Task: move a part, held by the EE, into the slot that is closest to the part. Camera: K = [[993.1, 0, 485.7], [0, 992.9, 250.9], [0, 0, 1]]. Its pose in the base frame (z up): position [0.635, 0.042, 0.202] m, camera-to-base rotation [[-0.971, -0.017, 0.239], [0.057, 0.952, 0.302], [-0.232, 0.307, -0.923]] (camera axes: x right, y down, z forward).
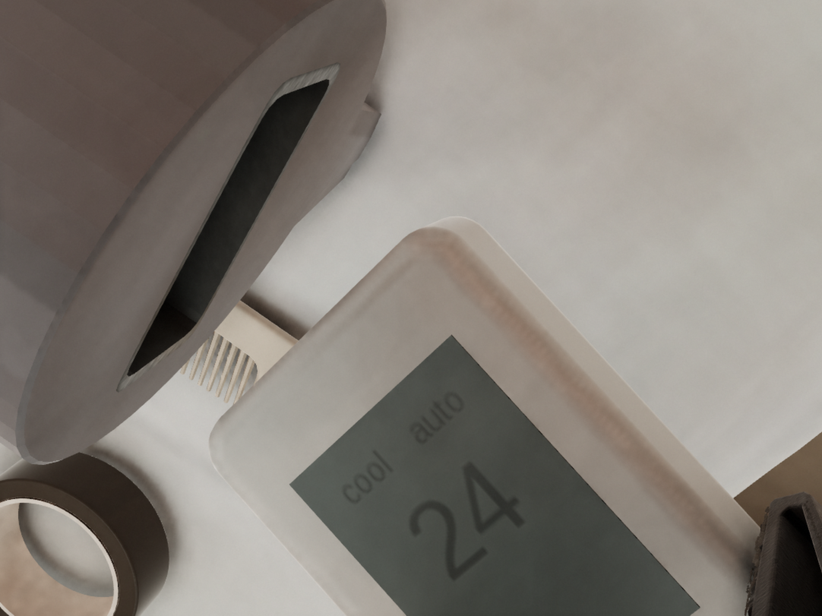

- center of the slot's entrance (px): [227, 229]
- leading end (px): [326, 320]
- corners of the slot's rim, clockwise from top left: [271, 99], [334, 76], [194, 328], [120, 384]
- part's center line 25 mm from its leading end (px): [441, 447]
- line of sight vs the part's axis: 84°
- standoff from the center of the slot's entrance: 23.3 mm
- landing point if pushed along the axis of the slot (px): [196, 230]

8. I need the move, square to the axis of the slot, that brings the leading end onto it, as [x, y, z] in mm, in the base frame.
[2.9, 4.1, -14.3]

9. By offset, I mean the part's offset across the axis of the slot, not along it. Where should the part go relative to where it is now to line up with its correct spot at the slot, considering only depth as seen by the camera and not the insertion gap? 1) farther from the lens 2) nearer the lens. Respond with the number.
1

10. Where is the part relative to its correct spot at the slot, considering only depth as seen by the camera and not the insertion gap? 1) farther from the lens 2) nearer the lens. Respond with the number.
2

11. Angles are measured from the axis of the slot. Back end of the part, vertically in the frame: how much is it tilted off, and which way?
13°, down

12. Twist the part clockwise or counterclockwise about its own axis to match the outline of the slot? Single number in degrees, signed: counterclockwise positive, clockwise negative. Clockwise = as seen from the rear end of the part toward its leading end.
7
